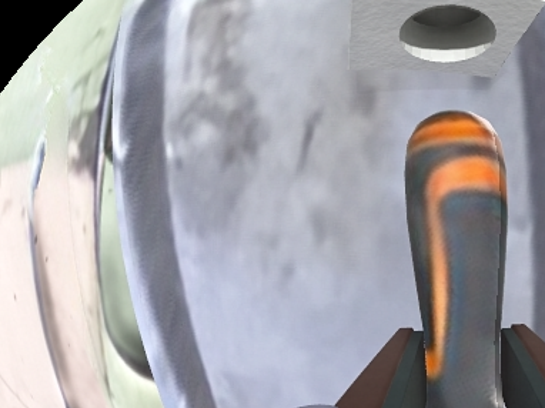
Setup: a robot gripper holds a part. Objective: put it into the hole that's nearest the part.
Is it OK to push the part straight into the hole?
No. Tilt the part's tail end 6° toward the camera, pivoting on its leading end. Then slide it straight in.

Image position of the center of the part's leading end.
(452, 116)

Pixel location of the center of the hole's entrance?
(447, 35)

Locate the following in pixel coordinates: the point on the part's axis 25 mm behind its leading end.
(456, 195)

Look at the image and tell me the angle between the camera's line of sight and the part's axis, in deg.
64

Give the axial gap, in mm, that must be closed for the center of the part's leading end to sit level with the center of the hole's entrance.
34.1 mm

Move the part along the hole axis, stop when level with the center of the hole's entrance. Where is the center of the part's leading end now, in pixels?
(446, 36)

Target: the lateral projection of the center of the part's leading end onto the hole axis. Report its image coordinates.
(453, 115)

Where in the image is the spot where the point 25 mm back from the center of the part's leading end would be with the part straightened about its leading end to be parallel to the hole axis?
(457, 192)
